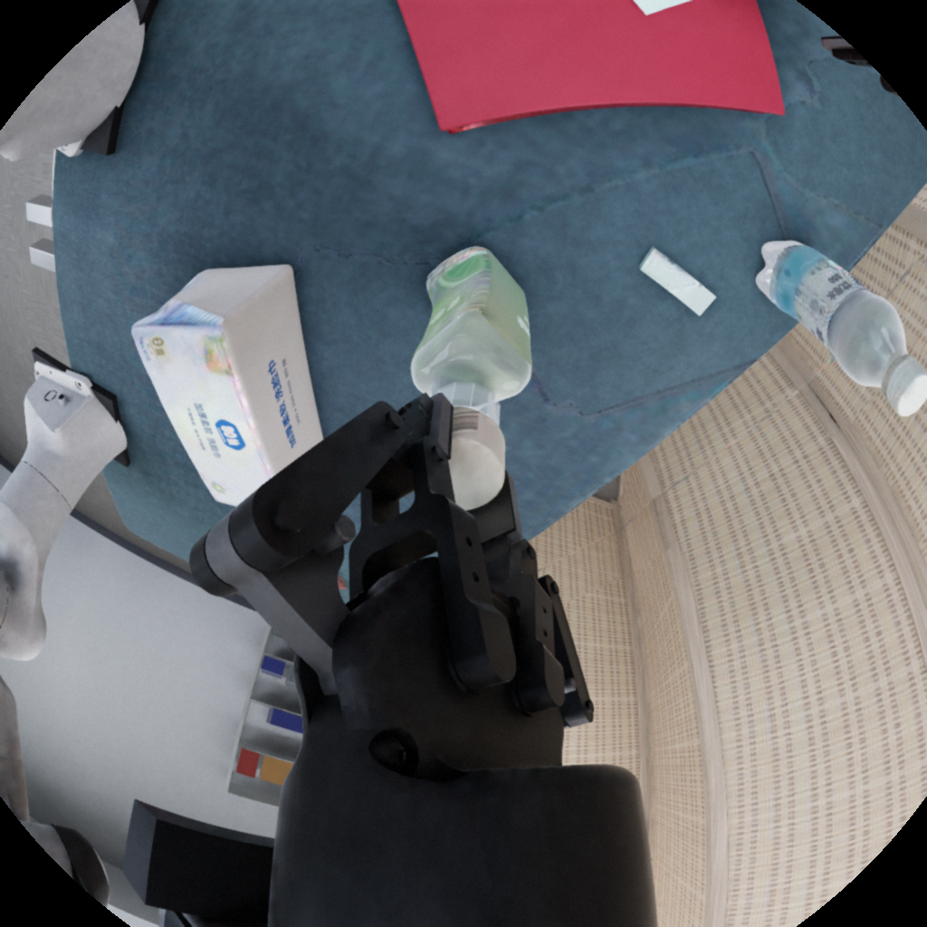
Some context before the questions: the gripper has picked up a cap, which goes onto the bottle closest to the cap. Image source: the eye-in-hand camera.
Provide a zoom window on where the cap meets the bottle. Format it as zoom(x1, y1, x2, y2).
zoom(400, 360, 550, 510)
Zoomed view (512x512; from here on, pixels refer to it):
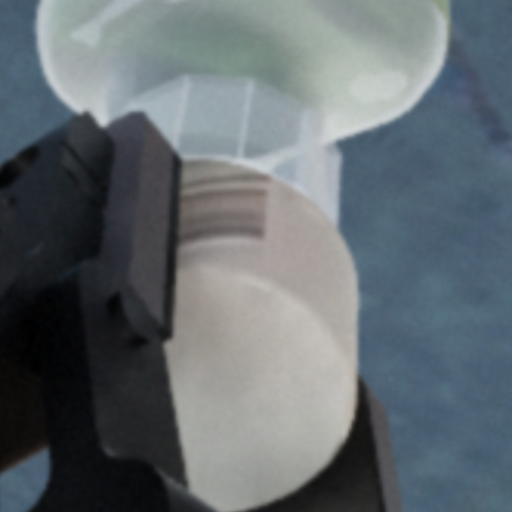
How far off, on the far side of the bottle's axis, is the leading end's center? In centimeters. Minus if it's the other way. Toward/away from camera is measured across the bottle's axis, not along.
0.03
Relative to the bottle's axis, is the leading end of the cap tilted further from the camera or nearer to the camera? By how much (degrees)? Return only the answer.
Further, 8.9°
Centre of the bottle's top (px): (207, 254)
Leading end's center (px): (200, 295)
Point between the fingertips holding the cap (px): (198, 325)
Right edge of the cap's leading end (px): (355, 318)
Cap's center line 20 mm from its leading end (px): (186, 402)
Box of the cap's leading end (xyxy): [44, 159, 357, 414]
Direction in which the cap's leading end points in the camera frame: [0.07, -0.62, 0.78]
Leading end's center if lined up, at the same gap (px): (201, 294)
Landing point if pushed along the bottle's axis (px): (206, 256)
